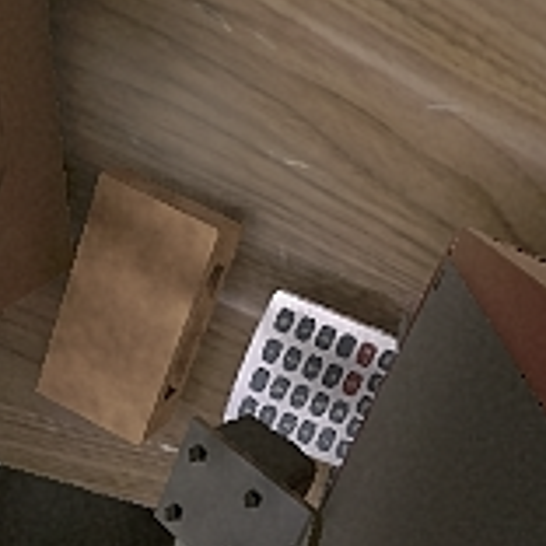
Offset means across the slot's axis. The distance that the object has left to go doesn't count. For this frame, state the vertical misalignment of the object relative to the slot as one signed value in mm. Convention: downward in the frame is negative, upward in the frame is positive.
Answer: +2 mm

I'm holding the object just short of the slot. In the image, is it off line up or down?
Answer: up

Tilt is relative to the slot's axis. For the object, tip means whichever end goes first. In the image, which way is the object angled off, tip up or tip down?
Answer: Tip down

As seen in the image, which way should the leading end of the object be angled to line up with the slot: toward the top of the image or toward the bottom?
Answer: top

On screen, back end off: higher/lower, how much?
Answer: Higher, 5°

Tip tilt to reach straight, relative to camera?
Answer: 10° away from the camera.

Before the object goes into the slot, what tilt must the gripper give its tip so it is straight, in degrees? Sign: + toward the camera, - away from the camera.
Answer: -10°
